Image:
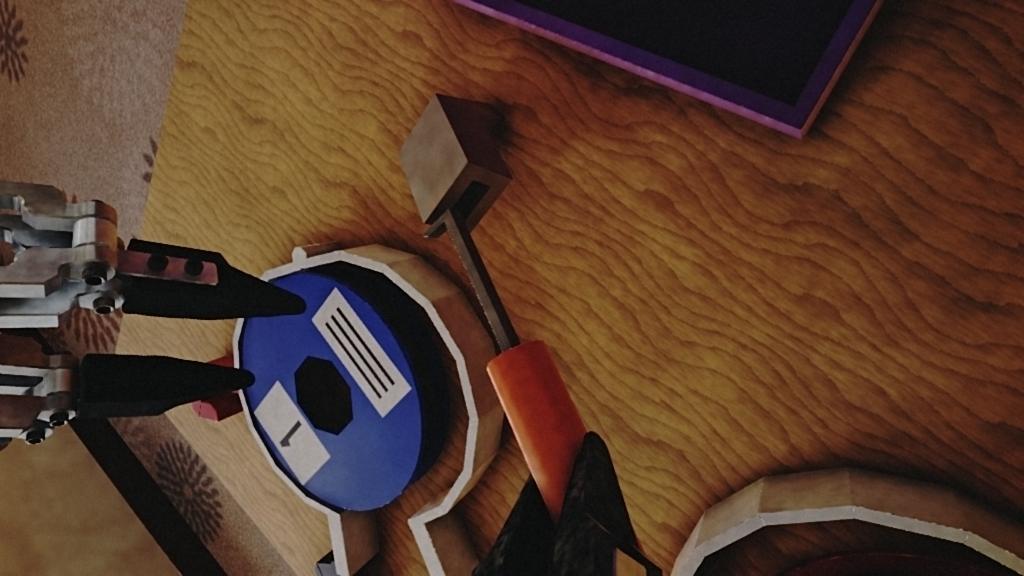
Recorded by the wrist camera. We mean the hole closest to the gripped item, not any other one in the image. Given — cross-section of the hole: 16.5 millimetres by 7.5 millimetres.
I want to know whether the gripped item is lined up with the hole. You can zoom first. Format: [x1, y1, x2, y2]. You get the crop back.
[300, 120, 550, 370]
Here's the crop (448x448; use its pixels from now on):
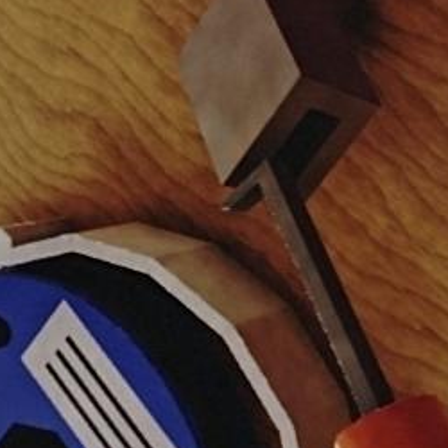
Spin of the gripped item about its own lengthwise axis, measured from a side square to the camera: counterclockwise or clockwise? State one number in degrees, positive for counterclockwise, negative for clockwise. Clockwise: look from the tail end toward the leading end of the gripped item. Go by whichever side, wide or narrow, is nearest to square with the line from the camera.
35.6
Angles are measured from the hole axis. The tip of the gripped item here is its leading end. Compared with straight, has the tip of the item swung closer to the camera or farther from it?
closer
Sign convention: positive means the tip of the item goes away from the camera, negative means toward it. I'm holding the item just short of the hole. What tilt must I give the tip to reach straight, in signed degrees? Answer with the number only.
15.0
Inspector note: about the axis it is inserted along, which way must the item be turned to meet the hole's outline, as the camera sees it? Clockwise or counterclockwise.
counterclockwise
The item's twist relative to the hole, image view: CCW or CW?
CW
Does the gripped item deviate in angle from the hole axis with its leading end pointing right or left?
Left
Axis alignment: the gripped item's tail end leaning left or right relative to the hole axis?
Right
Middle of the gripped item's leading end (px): (251, 182)
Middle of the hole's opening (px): (301, 146)
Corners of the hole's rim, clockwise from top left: (310, 107), (342, 119), (293, 182), (261, 173)
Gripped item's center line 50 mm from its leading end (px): (362, 433)
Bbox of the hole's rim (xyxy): [261, 107, 342, 182]
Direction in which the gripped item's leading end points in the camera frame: [-0.41, -0.85, 0.33]
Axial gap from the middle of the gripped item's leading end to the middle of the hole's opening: 5.5 mm
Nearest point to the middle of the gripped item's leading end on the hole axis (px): (310, 166)
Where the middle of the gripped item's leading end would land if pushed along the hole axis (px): (243, 161)
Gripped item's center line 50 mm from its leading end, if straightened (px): (341, 411)
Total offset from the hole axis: 11.2 mm
